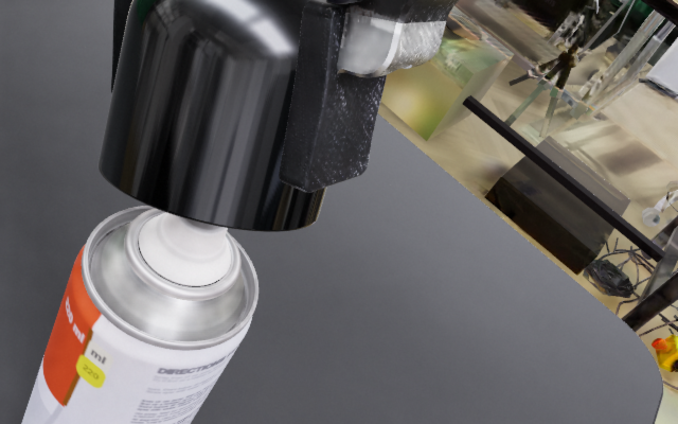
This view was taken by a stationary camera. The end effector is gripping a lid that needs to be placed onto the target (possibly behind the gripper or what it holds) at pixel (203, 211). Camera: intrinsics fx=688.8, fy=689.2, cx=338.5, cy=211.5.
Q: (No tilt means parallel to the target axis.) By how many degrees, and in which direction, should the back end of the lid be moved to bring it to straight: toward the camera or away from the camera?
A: 22°, toward the camera

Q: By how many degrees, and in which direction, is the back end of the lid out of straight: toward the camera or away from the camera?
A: 22°, away from the camera

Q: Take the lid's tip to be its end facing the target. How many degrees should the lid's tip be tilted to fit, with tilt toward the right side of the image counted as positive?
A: -11°

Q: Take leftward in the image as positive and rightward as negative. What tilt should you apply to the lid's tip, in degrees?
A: 11°

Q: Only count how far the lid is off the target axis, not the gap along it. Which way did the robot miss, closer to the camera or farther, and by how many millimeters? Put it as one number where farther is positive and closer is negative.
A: -7.4 mm
